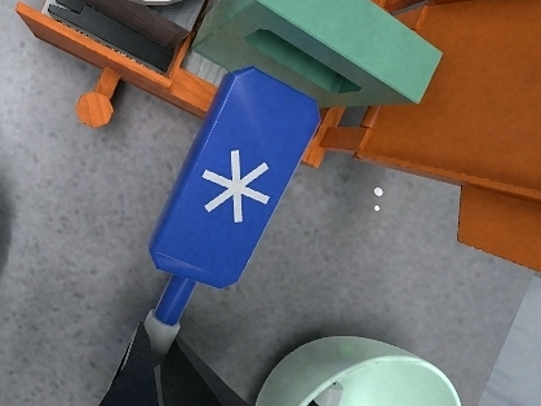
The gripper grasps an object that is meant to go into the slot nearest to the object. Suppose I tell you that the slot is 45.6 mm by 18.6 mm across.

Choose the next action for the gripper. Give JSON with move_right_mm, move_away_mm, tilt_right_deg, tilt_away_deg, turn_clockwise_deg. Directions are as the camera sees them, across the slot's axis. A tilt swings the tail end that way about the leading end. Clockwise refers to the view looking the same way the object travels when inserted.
{"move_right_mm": 4.5, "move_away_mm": -1.6, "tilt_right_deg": 2, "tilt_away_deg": -6, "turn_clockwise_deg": 2}
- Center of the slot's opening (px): (302, 64)
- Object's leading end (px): (280, 83)
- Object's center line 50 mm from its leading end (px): (222, 200)
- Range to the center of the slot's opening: 14.1 cm
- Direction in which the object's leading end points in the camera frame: [0.42, -0.90, -0.14]
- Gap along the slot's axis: 9 mm
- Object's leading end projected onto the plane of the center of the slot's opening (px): (290, 61)
